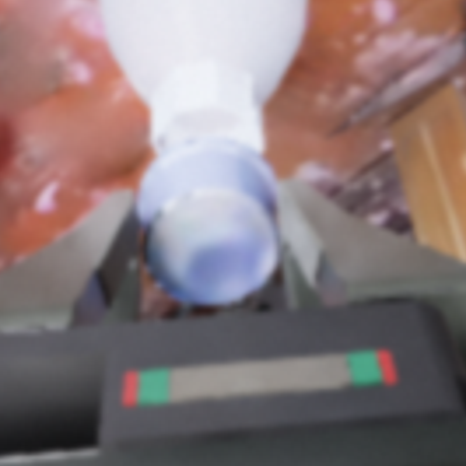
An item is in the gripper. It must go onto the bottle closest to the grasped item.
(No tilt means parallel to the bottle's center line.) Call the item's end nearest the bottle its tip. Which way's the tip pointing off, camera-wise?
Away from the camera.
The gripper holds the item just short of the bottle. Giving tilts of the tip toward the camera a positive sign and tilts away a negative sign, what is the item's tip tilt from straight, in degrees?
-14°
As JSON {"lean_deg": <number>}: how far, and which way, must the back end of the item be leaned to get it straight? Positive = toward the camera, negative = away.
{"lean_deg": -14}
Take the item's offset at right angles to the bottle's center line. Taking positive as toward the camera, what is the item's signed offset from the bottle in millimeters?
-5.7 mm
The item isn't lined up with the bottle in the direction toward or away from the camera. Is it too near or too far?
Too far
